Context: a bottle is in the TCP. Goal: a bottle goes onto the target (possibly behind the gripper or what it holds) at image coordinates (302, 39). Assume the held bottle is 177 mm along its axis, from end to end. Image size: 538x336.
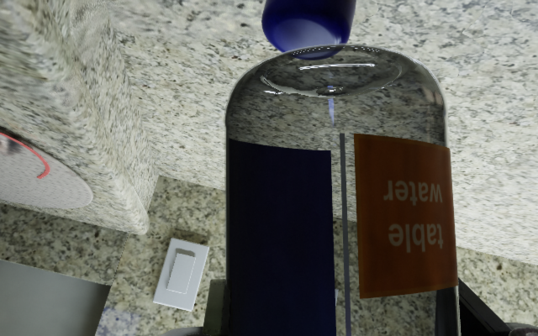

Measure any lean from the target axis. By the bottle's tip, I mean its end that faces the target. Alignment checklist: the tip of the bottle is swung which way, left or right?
left
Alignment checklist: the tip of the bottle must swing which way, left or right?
right
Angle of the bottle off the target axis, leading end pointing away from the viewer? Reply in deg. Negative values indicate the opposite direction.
-15
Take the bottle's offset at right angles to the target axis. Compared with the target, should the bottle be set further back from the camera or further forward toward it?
Further back
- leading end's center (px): (331, 72)
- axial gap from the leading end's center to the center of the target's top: 11.8 mm
